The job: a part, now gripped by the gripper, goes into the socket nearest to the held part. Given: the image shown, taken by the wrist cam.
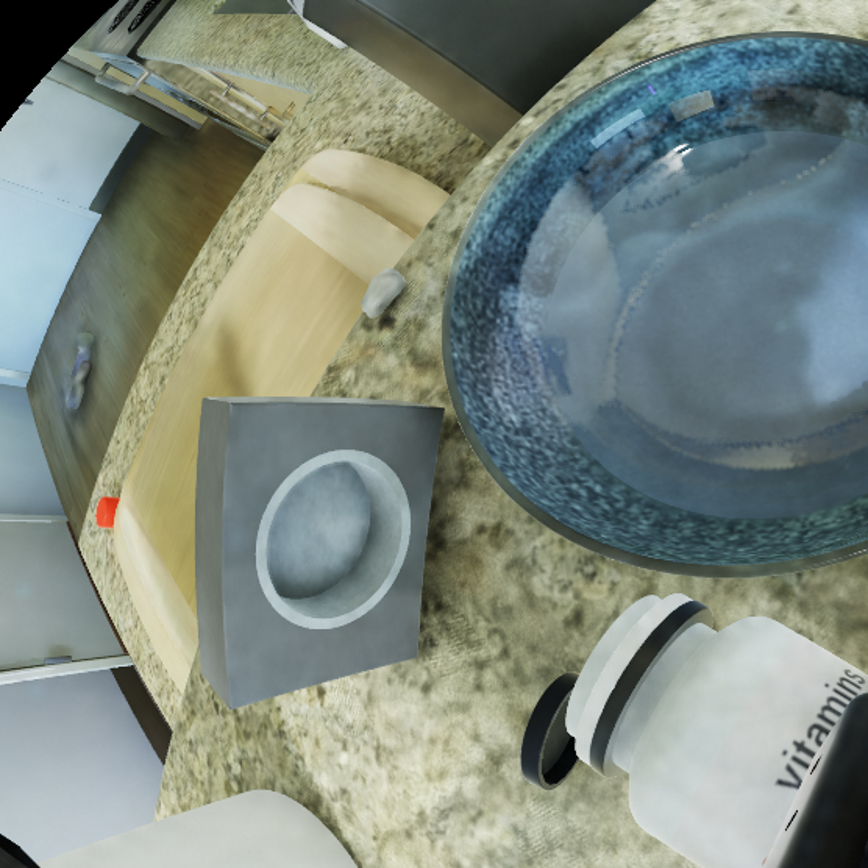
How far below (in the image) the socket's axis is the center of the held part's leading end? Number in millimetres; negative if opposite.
-2.7

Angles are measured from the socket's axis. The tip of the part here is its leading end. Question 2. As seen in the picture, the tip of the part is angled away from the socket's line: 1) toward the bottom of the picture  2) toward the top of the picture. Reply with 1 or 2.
2

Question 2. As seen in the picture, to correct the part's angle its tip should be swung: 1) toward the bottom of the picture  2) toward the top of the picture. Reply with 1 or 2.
1

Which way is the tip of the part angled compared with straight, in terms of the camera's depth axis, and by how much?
Toward the camera, 15°

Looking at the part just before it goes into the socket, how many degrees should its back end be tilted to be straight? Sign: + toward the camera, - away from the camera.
+15°

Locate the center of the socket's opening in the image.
(337,541)

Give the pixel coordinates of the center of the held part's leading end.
(615,666)

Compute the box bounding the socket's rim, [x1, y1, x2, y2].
[266, 461, 401, 618]

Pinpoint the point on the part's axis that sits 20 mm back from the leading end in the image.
(695,716)

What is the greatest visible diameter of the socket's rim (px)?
163

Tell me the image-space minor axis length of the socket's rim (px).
129

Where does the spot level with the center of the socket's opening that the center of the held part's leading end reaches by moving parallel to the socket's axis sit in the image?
(339,533)
